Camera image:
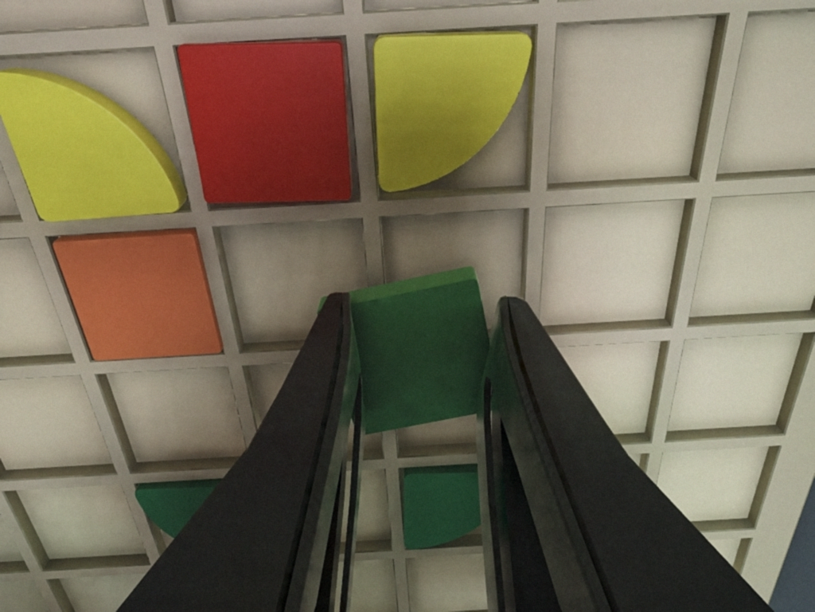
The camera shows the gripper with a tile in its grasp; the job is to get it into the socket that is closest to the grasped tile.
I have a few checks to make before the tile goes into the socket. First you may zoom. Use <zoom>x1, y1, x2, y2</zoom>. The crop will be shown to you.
<zoom>260, 100, 670, 510</zoom>
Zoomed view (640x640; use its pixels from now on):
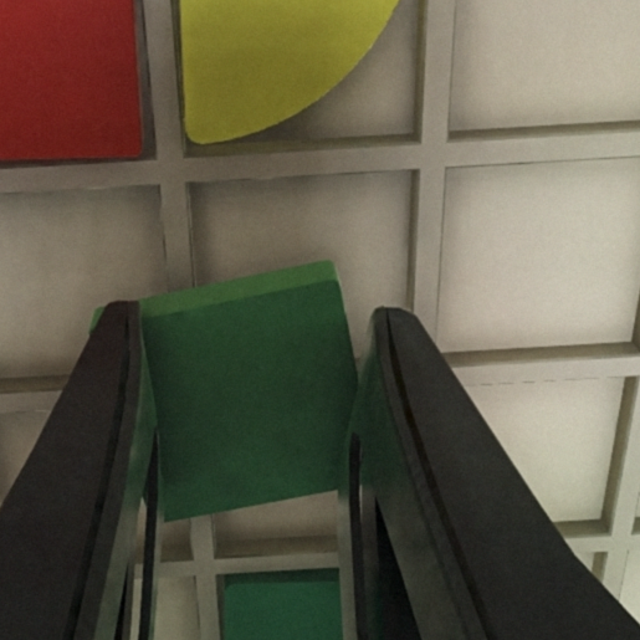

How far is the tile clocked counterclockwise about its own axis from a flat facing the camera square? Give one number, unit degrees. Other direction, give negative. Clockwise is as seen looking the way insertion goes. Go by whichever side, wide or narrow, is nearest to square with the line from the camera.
+10

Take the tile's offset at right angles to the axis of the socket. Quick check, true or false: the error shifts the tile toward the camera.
False

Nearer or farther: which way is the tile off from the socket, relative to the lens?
Farther

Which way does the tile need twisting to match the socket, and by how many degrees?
Clockwise, 9°

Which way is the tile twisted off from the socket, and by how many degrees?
Counterclockwise, 9°

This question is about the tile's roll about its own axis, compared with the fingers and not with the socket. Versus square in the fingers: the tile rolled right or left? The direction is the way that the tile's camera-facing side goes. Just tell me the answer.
left
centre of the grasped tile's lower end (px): (237, 385)
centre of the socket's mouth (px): (304, 281)
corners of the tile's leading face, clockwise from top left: (90, 307), (333, 256), (370, 457), (153, 498)
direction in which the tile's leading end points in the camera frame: [-0.02, -0.46, 0.89]
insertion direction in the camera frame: [-0.03, -0.48, 0.88]
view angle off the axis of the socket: 27°
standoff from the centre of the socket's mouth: 16.3 mm
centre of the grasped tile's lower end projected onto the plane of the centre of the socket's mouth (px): (232, 314)
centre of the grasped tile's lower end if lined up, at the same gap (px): (319, 349)
